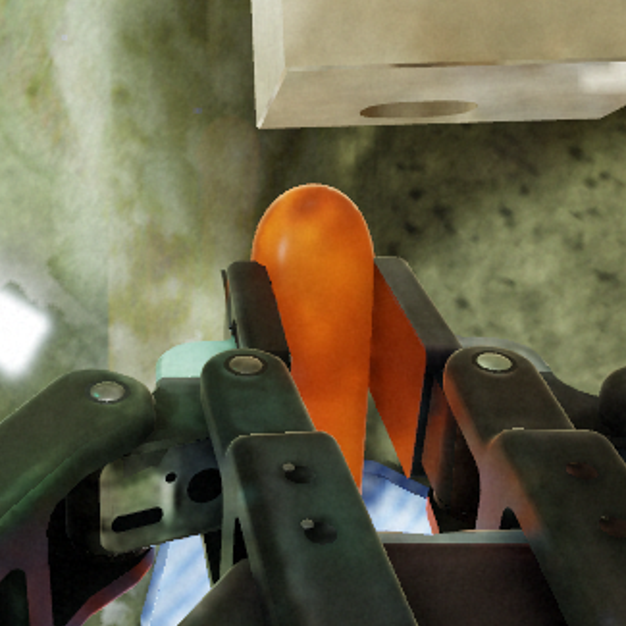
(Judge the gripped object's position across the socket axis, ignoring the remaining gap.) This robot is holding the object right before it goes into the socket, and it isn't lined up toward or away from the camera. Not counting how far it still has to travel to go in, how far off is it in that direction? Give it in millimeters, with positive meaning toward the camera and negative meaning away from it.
+18.5 mm
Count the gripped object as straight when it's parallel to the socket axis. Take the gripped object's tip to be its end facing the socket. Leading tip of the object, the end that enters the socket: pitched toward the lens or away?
Toward the lens
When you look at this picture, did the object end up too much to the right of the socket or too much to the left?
left
